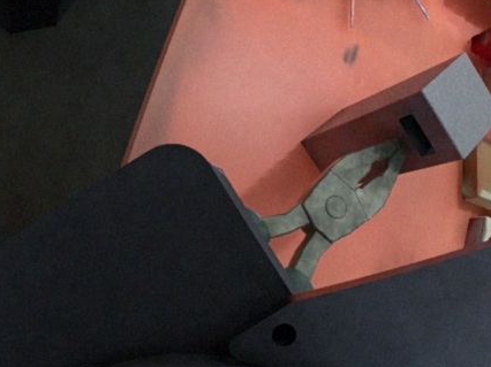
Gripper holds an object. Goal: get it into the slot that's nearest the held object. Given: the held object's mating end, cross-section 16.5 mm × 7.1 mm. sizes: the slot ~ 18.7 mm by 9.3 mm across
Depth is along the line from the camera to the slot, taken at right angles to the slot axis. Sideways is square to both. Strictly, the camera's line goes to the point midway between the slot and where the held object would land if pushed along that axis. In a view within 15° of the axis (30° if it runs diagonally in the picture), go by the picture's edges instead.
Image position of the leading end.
(399, 147)

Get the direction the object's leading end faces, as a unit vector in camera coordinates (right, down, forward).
[0.72, -0.52, 0.45]

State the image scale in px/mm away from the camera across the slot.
1.6

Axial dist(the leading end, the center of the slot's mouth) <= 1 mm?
yes

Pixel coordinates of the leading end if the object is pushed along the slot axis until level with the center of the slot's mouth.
(400, 146)

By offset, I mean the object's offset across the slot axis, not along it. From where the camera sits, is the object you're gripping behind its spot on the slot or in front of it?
Behind

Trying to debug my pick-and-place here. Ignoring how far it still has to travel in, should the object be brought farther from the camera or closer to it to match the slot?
Closer

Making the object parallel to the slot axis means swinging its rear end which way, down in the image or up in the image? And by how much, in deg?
0 deg

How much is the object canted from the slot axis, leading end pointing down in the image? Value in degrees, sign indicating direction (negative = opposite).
0

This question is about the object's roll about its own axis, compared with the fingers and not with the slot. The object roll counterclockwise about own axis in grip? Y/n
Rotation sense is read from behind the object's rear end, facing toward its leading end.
yes

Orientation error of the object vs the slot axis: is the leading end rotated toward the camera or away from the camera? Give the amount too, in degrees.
away, 1 deg

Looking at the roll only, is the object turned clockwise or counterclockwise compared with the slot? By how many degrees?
counterclockwise, 8 deg

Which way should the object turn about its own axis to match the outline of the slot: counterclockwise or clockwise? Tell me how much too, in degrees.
clockwise, 8 deg
